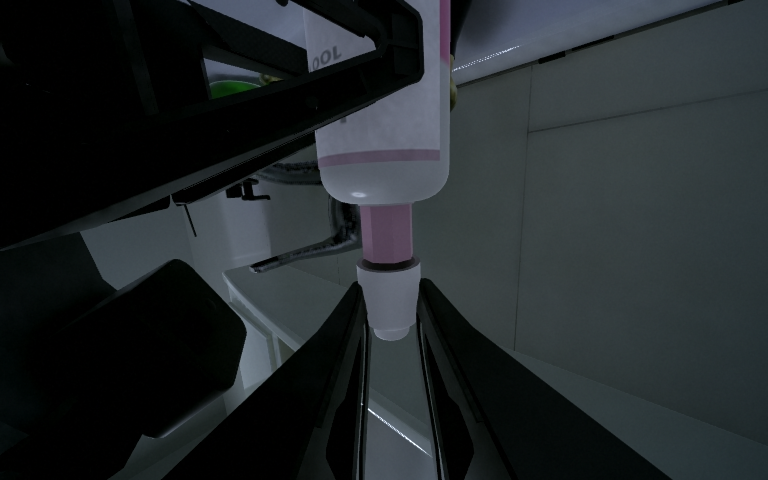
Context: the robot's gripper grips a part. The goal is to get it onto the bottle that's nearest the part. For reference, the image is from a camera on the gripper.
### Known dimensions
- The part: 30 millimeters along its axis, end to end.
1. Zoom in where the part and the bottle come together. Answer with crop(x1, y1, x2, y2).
crop(330, 210, 480, 360)
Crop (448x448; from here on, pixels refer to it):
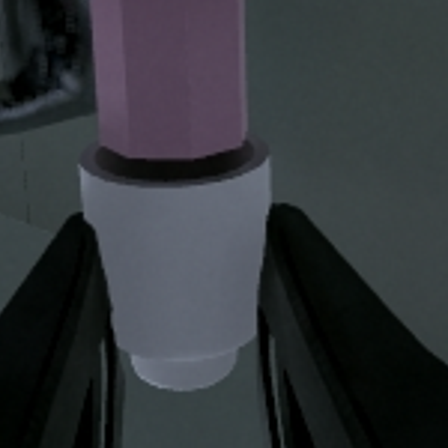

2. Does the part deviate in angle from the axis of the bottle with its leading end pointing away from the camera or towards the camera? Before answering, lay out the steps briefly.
Leading end at (174,151)
20 mm back along its center line: (181,296)
If it were straight, that would be at (181,299)
The difference has a component of 2.9 px away from the camera
At about 3.66 px/mm, that's 2.9 / 3.66 = 0.8 mm
Its tail end leans asin(0.8 / 20) = 2° that way, so its leading end points towards the camera
Final answer: towards

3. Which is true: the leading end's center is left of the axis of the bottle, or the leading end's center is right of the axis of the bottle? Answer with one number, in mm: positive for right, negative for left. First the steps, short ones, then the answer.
Leading end at (174,151), bottle at (175,137)
Gap along the axis ≈ 1.8 mm
Pushed straight on, it lands at (173,138)
Its miss has a component of 2.1 px left
Scale that way ≈ 8.07 px/mm
Offset = 2.1 / 8.07 = 0.3 mm
Final answer: -0.3

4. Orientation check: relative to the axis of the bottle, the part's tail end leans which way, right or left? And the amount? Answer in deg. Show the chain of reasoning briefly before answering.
Leading end at (174,151)
20 mm back along its center line: (181,296)
If it were straight, that would be at (181,299)
The difference has a component of 0.3 px left
At about 7.67 px/mm, that's 0.3 / 7.67 = 0.0 mm
Its tail end leans asin(0.0 / 20) = 0° that way
Final answer: 0 degrees

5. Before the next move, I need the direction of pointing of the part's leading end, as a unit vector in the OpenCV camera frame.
[-0.05, -0.97, -0.25]

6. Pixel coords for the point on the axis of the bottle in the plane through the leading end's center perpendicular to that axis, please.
(176,151)
